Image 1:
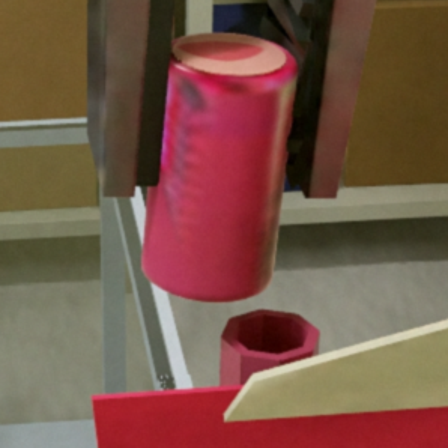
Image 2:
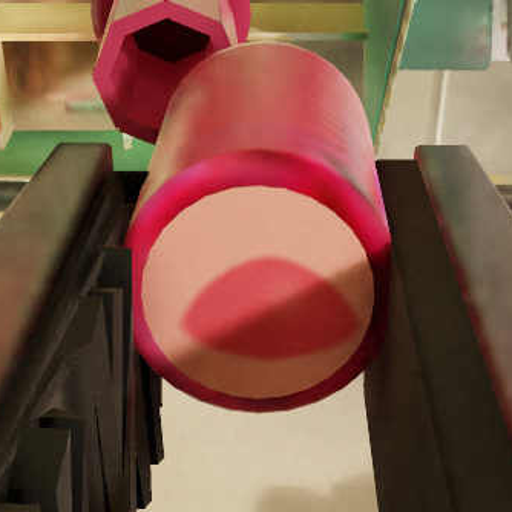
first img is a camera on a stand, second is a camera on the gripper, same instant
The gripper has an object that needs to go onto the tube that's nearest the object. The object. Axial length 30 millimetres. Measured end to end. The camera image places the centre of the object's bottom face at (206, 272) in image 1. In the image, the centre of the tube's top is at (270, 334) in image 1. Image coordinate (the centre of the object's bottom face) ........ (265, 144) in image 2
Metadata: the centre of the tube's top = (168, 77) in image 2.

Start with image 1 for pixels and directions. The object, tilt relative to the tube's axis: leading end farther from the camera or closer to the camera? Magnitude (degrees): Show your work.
If it were straight, the object would be seen about 61° from end-on
It's seen about 62° from end-on
Its tail end leans 62 - 61 = 1° farther from the camera, so its leading end points closer to the camera
Final answer: Closer, 1°

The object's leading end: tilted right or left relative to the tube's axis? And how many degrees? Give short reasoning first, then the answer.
Leading end at (206, 272)
30 mm back along its center line: (229, 54)
If it were straight, that would be at (210, 55)
The difference has a component of 18.5 px right
At about 8.3 px/mm, that's 18.5 / 8.3 = 2.2 mm
Its tail end leans asin(2.2 / 30) = 4° that way, so its leading end points left
Final answer: Left, 4°

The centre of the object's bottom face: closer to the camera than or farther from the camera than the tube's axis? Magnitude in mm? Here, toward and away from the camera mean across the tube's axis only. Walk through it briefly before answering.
Image 1: leading end at (206, 272), tube at (270, 334)
Image 2: leading end at (265, 144), tube at (168, 77)
Let g be the gap along the axis, d the offset away from image 1's camera, and s the offset to the right in image 1
s ≈ -8.4 mm
In image 1 it looks 7.6 mm out along the axis: 0.85 g + 0.52 d + 0.01 s = 7.6
In image 2 it looks 4.8 mm out along the axis: 0.24 g + 0.96 d - 0.12 s = 4.8
Solving: g = 7.8 mm, d = 2.0 mm
Final answer: Farther, 2.0 mm

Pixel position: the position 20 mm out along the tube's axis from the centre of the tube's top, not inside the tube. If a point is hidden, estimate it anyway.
(275, 196)

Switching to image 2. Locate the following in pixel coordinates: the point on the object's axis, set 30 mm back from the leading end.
(257, 295)

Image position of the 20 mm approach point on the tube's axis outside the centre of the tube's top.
(165, 146)

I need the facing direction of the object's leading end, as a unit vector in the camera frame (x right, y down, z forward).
[0.01, -0.47, 0.88]

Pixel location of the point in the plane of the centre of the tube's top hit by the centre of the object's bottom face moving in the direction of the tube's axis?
(260, 118)

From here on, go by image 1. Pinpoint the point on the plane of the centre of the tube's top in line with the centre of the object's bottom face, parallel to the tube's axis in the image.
(205, 323)
